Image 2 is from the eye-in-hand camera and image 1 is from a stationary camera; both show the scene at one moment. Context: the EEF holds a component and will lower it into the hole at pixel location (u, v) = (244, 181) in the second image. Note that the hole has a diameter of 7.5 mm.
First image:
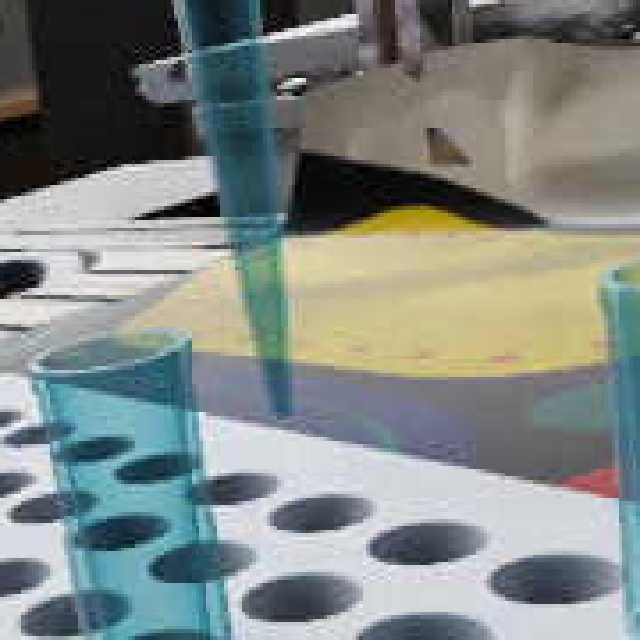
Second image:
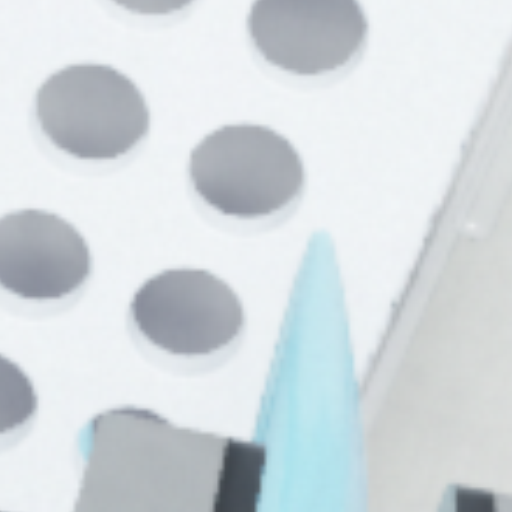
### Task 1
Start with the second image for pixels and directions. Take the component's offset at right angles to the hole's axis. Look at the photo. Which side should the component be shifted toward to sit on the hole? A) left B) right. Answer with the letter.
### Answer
A

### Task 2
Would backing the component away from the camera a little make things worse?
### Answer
Yes
